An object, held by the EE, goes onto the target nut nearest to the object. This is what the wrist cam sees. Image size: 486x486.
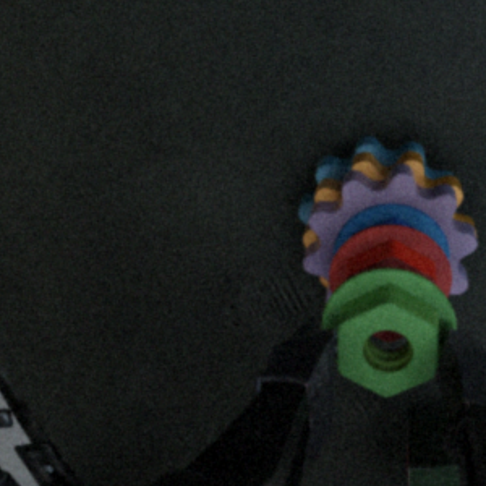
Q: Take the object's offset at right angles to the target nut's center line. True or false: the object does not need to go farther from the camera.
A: True

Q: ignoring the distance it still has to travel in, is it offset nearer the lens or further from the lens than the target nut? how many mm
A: further from the lens, 1.8 mm

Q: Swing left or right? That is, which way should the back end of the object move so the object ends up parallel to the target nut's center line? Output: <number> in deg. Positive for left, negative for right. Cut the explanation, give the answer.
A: -2

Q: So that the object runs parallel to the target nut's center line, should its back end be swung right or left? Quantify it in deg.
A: right, 2°
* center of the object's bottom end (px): (389, 326)
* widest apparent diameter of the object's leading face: 134 px
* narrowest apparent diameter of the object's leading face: 115 px
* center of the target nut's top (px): (390, 301)
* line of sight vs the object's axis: 30°
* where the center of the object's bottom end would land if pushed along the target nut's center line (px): (389, 307)
